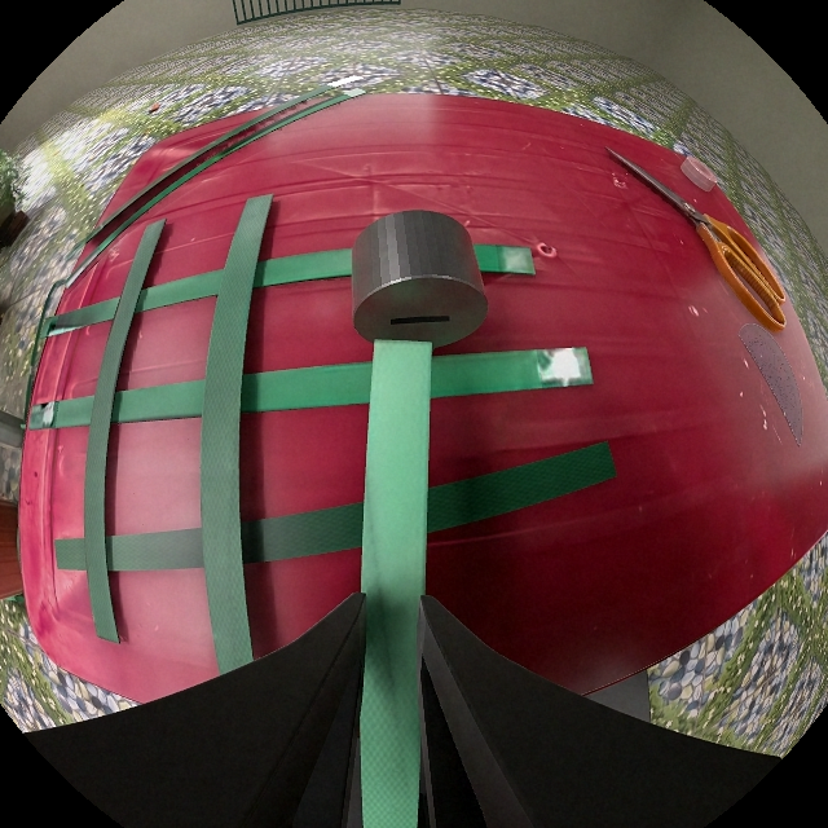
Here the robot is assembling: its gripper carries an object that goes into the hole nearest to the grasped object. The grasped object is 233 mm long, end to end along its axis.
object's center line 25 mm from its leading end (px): (399, 427)
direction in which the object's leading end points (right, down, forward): [0.03, -0.95, 0.30]
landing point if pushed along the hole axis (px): (400, 314)
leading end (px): (403, 341)
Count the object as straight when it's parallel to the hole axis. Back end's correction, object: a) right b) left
a
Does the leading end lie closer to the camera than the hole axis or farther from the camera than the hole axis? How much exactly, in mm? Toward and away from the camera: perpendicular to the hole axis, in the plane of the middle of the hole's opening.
3.9 mm closer
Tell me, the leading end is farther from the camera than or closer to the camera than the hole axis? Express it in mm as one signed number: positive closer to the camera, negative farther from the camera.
3.9
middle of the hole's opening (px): (421, 319)
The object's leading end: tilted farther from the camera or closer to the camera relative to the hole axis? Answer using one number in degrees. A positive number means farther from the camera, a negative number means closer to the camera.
1
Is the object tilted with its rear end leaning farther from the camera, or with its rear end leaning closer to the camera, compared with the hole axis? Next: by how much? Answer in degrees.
1° closer
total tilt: 7°
